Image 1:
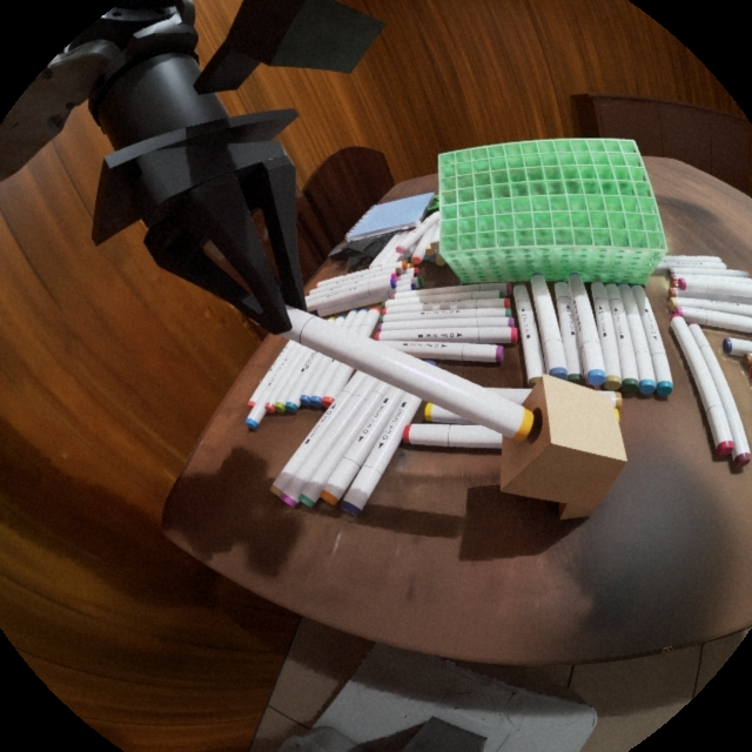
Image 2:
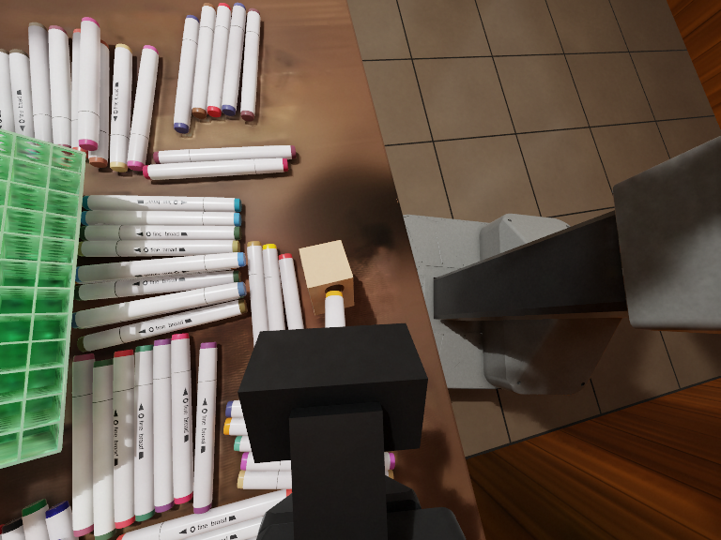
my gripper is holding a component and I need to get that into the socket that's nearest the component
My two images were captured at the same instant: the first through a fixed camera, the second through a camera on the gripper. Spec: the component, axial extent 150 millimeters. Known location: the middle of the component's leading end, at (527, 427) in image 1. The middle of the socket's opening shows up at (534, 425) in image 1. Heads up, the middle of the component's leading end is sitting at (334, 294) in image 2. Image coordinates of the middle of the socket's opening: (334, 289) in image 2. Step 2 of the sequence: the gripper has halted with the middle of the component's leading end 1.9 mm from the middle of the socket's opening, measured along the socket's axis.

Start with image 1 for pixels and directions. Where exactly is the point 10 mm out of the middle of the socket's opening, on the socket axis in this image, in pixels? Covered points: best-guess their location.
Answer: (515, 420)
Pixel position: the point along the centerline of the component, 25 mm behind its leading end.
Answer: (479, 405)
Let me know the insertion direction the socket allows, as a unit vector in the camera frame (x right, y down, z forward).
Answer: [0.96, 0.26, -0.09]
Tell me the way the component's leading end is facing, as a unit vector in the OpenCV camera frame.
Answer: [0.89, 0.40, -0.20]
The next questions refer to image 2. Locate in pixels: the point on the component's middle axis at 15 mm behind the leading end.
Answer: (334, 309)
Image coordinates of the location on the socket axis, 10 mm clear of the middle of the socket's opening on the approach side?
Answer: (337, 299)
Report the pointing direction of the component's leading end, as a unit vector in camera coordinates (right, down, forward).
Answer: [-0.09, -0.79, 0.60]
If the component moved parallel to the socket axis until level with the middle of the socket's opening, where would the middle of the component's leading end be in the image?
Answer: (333, 292)
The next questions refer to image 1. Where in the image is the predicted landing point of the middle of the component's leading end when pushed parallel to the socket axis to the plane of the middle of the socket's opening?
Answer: (530, 428)
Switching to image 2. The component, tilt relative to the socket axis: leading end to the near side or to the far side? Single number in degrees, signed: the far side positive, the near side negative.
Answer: 1.9
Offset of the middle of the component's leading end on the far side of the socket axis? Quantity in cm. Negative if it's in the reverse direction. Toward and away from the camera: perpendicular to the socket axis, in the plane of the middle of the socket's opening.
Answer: 0.36
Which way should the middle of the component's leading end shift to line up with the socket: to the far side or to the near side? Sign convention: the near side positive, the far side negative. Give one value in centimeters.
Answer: 0.36
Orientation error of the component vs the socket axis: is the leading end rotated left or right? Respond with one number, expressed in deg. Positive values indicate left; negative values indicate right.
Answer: -11.1
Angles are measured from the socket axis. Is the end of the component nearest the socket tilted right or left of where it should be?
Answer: right
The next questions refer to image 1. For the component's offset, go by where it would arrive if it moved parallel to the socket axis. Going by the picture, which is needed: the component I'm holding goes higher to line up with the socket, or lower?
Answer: higher
